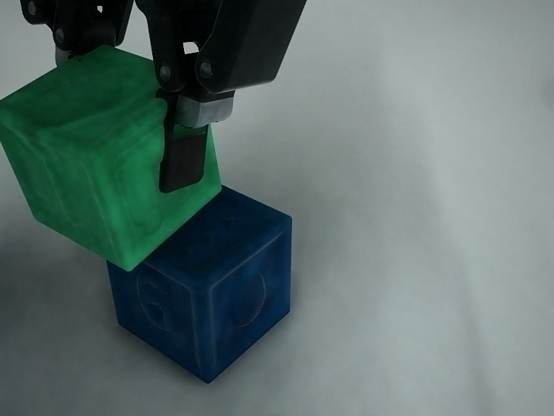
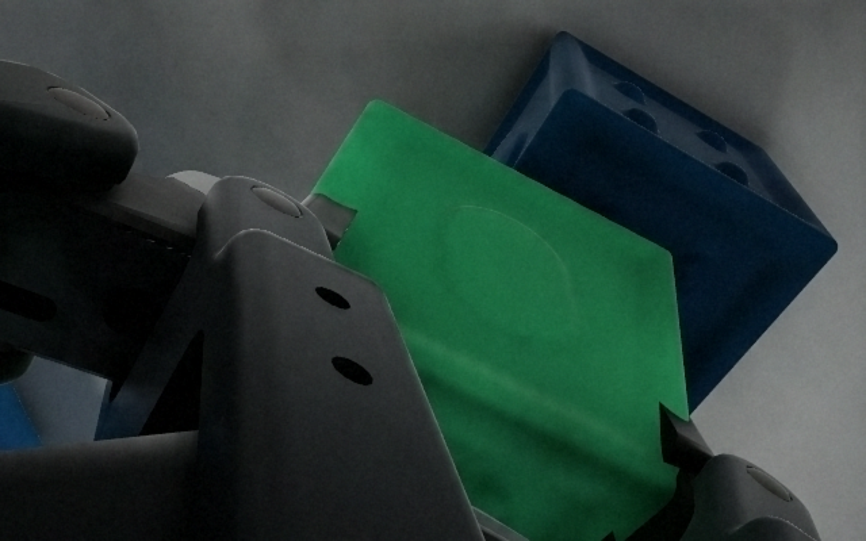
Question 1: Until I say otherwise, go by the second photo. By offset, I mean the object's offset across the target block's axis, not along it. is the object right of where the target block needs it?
no

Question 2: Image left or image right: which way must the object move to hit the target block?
Image right

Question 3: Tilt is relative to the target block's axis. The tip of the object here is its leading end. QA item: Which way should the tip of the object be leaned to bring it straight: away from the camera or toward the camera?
The tip should be leaned 7° away from the camera.

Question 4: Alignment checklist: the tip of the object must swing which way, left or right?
left

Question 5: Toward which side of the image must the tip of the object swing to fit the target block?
Left

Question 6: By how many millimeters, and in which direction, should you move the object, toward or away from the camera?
2.0 mm away from the camera

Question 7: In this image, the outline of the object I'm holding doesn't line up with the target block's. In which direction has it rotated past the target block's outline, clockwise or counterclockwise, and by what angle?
Counterclockwise, 2°.

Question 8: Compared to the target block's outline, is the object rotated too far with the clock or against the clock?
against
